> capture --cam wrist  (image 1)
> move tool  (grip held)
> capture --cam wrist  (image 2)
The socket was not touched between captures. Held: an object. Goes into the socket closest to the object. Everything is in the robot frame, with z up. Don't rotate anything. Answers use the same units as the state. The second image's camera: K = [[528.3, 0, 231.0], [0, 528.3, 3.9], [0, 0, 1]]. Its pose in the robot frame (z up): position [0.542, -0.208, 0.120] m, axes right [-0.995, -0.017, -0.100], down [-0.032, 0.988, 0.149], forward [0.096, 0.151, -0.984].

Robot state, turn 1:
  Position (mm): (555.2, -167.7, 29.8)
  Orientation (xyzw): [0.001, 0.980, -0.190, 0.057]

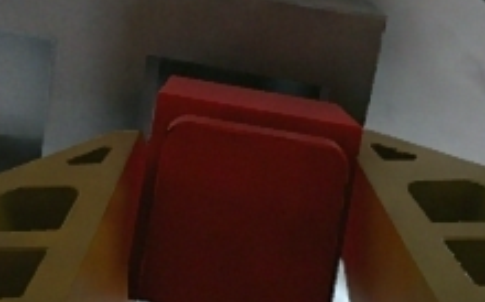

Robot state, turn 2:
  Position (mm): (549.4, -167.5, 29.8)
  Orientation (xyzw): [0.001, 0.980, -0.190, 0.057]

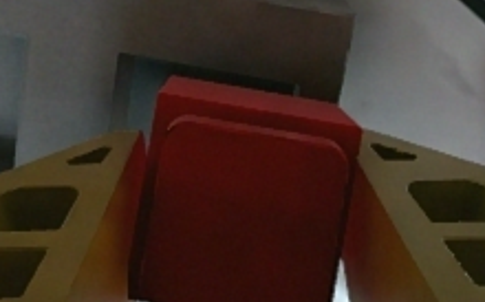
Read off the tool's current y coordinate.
-167.5
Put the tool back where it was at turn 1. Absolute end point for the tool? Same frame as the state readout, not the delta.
(555.2, -167.7, 29.8)
